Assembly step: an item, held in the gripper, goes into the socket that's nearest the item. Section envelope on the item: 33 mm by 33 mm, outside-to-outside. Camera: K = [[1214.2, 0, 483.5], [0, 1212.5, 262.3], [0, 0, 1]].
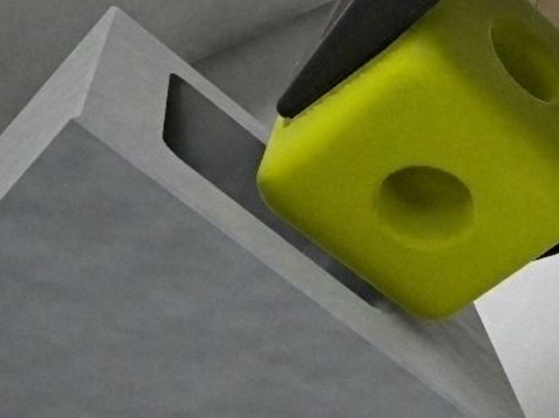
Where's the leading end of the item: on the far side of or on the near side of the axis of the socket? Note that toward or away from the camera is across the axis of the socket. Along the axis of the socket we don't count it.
far side

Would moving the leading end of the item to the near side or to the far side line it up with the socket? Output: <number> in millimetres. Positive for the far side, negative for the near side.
-6.4
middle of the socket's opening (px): (271, 185)
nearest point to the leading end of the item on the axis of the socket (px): (301, 153)
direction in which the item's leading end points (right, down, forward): [-0.70, 0.49, 0.52]

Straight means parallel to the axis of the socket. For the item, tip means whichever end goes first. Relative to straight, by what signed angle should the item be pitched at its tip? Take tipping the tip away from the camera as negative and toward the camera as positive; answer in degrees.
+23.4°
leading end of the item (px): (359, 195)
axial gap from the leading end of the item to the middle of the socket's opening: 6.0 mm

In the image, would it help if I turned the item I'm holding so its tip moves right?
Yes

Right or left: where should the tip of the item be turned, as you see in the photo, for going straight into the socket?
right
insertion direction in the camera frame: [-0.69, 0.71, 0.16]
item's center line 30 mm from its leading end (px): (510, 72)

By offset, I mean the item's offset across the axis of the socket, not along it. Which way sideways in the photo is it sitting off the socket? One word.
right

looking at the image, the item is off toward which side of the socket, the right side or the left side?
the right side

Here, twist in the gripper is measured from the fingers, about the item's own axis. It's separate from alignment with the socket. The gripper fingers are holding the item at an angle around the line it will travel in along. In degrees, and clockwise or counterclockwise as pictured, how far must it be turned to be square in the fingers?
1.5 degrees, clockwise

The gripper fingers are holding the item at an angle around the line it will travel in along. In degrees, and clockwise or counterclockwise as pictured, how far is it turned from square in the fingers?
1.5 degrees, counterclockwise

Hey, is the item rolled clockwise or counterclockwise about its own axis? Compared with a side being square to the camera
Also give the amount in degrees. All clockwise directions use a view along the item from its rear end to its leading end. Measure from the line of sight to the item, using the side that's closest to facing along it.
counterclockwise, 22.4°
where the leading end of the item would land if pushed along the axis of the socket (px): (331, 225)
